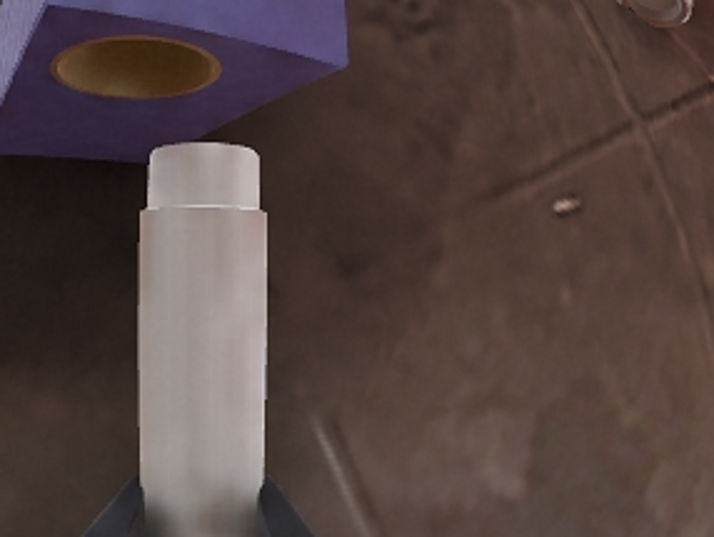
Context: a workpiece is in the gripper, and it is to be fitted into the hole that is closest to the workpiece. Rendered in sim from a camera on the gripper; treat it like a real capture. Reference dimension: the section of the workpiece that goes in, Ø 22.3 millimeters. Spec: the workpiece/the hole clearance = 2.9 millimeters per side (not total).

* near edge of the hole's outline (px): (131, 39)
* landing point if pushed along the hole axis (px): (205, 70)
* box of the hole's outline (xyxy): [58, 39, 213, 96]
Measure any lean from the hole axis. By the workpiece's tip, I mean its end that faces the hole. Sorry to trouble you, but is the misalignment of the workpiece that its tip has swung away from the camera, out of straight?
No
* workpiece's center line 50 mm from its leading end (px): (201, 432)
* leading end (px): (204, 152)
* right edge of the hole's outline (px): (213, 72)
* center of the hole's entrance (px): (135, 71)
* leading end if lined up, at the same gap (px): (133, 153)
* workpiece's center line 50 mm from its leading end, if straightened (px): (203, 437)
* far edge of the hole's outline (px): (139, 96)
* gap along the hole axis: 1.6 cm
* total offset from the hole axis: 1.2 cm
